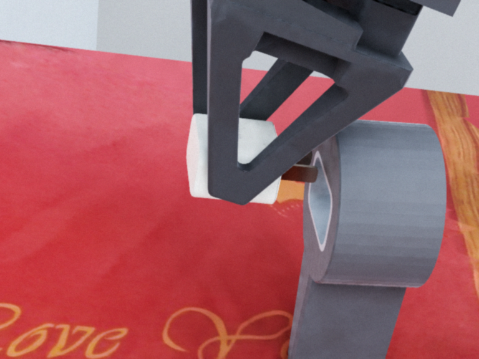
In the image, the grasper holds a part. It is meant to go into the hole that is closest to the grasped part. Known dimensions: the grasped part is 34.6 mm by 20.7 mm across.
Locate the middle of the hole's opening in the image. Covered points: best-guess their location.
[319, 200]
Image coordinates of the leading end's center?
[314, 166]
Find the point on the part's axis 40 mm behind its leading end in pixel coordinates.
[208, 155]
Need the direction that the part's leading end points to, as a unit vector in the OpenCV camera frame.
[0.98, 0.10, 0.17]
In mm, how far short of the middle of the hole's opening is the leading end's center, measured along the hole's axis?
3 mm
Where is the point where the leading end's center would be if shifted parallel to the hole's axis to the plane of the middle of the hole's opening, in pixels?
[322, 166]
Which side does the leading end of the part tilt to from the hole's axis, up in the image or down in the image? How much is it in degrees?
Down, 2°
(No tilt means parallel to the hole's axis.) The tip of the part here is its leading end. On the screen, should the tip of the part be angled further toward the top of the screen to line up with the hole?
Yes
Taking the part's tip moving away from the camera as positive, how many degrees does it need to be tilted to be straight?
-2°
